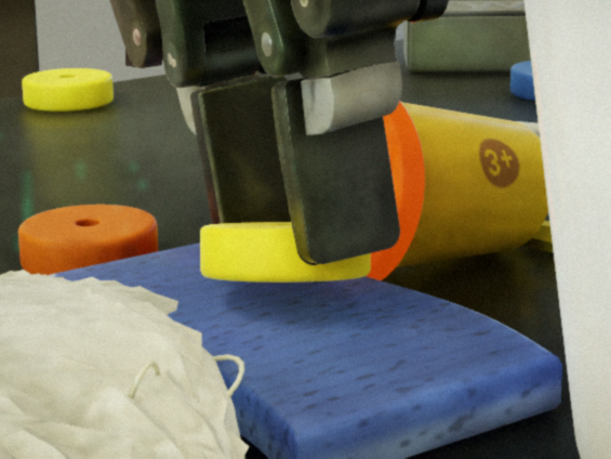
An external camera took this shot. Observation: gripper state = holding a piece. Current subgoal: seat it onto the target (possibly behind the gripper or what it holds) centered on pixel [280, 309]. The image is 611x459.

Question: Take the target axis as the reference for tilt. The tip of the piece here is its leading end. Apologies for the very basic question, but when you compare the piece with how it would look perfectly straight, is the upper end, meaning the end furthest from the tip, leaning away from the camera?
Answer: Yes
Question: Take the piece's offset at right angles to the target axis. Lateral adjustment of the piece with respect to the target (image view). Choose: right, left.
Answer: Left
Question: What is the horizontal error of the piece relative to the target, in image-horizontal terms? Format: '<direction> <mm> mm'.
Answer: right 1.3 mm
